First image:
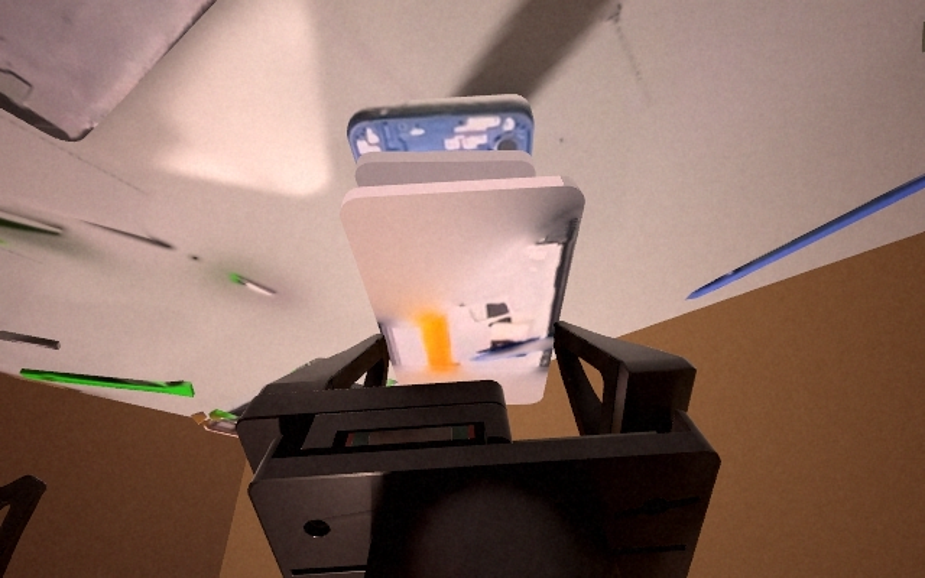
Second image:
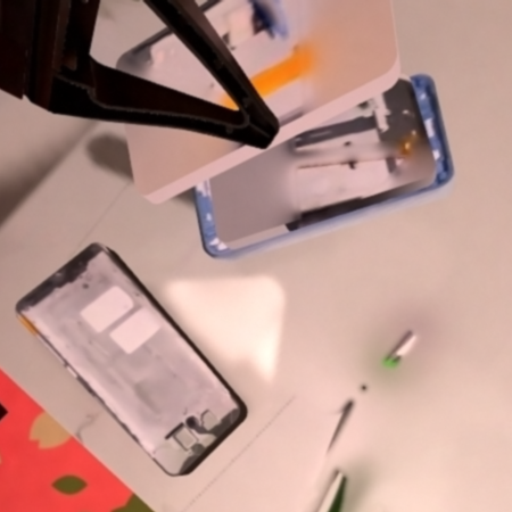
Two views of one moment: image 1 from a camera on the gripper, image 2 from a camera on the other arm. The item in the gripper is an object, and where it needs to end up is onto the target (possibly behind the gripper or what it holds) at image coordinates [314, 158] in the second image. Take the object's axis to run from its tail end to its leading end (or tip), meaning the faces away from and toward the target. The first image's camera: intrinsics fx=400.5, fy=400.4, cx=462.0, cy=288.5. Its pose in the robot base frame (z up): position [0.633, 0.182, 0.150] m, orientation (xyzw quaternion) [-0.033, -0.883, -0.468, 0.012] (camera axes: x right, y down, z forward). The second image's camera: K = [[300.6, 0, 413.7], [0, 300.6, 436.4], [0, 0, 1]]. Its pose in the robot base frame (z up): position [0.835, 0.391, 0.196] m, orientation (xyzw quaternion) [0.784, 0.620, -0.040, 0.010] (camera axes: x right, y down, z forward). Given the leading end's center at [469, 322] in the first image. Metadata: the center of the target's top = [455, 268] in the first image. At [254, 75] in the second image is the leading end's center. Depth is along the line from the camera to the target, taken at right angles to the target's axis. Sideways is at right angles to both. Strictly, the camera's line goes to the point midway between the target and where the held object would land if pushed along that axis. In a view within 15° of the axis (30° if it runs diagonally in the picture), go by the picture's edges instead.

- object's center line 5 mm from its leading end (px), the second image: [246, 63]
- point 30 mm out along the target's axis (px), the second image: [291, 104]
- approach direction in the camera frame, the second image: [0.08, 0.03, 1.00]
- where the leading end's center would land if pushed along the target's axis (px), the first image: [464, 253]
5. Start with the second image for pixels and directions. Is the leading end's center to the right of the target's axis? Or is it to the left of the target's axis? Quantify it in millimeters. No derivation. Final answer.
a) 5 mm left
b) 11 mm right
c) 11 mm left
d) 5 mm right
c
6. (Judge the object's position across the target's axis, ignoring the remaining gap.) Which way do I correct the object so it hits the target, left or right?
right
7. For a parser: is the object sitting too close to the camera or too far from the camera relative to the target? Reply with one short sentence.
It is too far from the camera.
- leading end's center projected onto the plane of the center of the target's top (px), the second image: [293, 156]
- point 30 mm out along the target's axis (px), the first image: [457, 315]
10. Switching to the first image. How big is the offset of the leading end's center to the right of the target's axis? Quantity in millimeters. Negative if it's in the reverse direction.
5
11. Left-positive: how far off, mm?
-5 mm
